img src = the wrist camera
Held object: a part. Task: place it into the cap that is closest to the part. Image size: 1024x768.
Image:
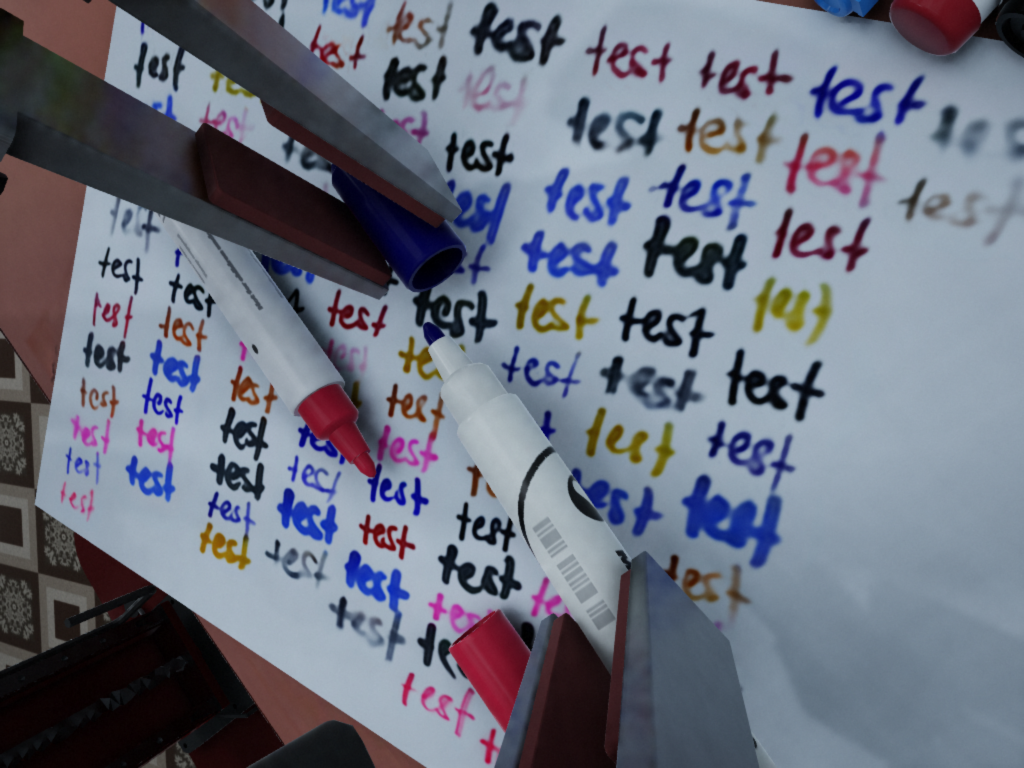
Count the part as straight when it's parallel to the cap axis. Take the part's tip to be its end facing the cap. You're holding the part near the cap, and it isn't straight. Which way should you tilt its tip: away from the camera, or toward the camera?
toward
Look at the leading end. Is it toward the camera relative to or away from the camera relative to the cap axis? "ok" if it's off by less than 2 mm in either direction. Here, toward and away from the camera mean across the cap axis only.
Away
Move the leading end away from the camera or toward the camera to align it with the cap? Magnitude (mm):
Toward, 6.3 mm
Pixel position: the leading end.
[425, 322]
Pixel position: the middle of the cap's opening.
[437, 269]
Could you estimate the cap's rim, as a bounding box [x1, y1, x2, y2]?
[412, 247, 462, 289]
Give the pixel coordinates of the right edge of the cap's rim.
[461, 251]
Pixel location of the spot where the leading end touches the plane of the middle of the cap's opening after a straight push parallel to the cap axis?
[410, 302]
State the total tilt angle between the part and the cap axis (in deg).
6°
